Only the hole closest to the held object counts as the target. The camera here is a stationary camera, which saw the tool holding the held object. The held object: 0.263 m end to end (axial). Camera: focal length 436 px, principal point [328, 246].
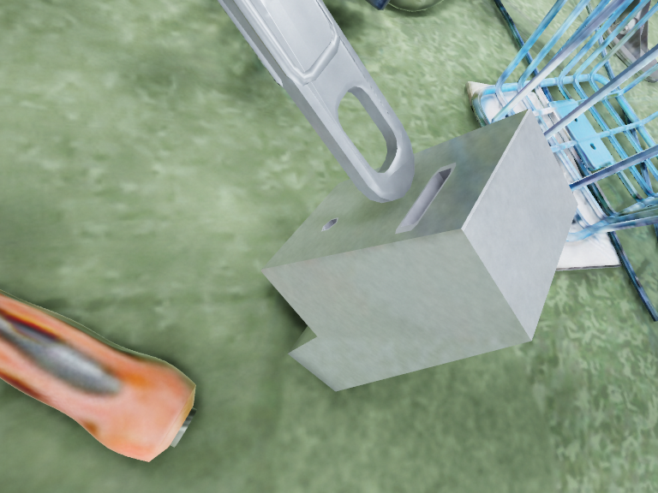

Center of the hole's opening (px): [427, 196]
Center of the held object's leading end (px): [404, 189]
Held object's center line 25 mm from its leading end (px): [353, 115]
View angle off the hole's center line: 68 deg
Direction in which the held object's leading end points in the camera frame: [0.58, 0.67, 0.46]
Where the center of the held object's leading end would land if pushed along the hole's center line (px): [412, 201]
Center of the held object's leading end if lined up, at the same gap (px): [419, 183]
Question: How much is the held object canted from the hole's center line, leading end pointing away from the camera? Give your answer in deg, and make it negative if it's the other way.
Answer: 8
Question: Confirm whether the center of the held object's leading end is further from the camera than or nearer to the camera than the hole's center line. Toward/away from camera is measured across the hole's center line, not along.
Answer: Further
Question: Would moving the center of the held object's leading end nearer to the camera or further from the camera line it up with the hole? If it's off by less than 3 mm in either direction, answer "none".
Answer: none
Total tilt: 8 deg
